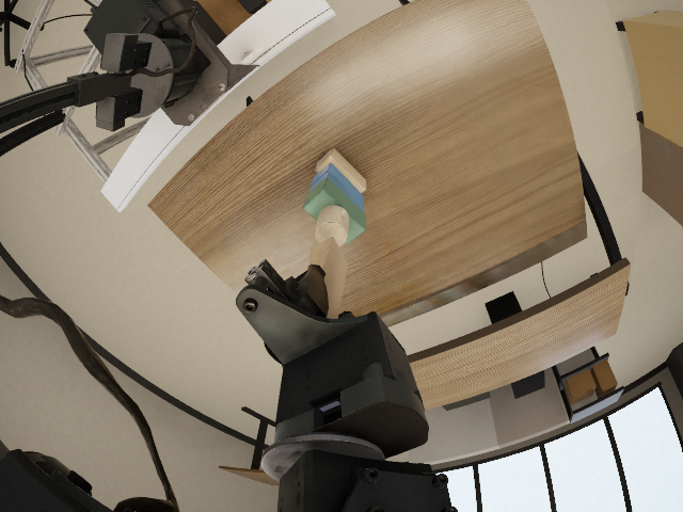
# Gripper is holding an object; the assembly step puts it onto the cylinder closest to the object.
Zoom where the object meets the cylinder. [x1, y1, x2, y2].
[260, 210, 390, 340]
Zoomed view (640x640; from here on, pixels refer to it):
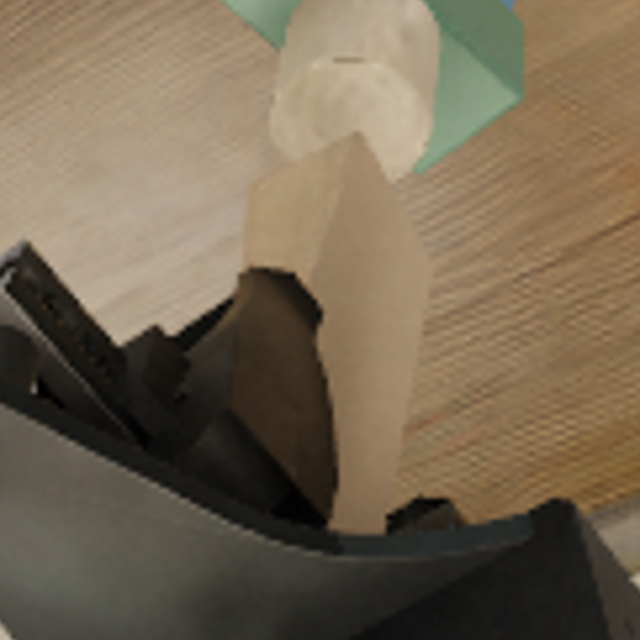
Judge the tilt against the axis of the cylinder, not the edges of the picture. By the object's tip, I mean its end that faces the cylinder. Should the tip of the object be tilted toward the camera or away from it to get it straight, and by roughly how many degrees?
Toward the camera, 13°
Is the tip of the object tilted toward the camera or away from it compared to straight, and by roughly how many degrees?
Away from the camera, 13°
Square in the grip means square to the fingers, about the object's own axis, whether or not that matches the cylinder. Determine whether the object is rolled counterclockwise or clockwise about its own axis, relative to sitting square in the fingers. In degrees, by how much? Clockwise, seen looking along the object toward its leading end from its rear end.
Clockwise, 8 degrees
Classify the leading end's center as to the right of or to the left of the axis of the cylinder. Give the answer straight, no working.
Right
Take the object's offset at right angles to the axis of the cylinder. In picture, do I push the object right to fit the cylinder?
No
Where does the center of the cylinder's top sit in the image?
(349, 128)
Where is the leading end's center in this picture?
(347, 220)
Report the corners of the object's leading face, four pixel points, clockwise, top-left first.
(257, 174), (361, 127), (435, 265), (335, 308)
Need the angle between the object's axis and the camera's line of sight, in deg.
25 degrees
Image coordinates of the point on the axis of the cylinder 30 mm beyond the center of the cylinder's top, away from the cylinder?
(332, 231)
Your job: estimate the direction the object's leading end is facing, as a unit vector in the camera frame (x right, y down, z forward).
[0.02, -0.43, 0.90]
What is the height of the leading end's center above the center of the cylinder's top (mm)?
26.8 mm
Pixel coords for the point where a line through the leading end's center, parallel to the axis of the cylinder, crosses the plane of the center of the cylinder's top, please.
(361, 129)
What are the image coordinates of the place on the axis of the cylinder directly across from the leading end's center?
(334, 219)
